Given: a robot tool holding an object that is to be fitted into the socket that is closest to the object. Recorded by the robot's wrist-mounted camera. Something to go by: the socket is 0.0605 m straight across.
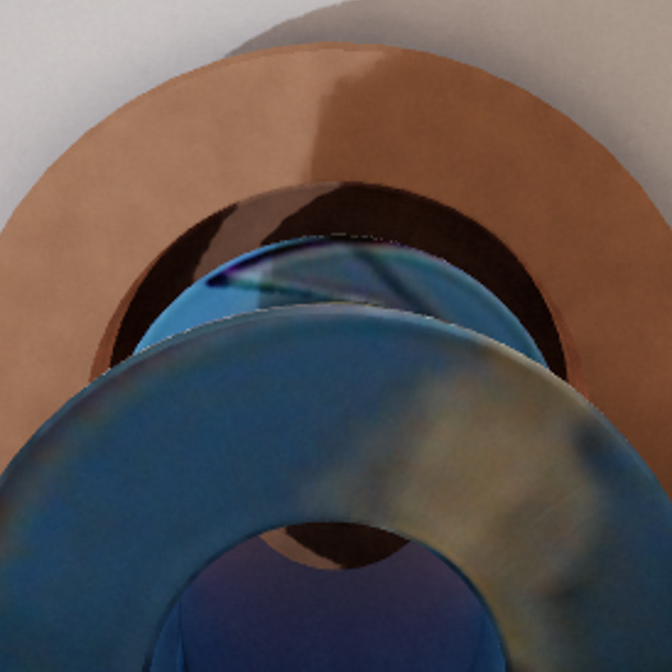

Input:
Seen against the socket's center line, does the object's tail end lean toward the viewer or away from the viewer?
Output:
Toward
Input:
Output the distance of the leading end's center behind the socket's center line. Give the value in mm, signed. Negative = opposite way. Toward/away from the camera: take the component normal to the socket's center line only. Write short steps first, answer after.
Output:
Leading end at (337, 466), socket at (338, 434)
Gap along the axis ≈ 1.9 mm
Pushed straight in, it lands at (337, 461)
Its miss has a component of 26.9 px away from the viewer
Scale that way ≈ 8.24 px/mm
Offset = 26.9 / 8.24 = 3.3 mm
Final answer: 3.3
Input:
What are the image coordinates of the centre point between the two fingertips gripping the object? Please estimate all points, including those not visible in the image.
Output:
(332, 525)
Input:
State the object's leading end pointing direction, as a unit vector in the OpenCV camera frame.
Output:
[-0.01, -0.03, 1.00]
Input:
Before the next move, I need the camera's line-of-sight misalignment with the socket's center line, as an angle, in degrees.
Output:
16
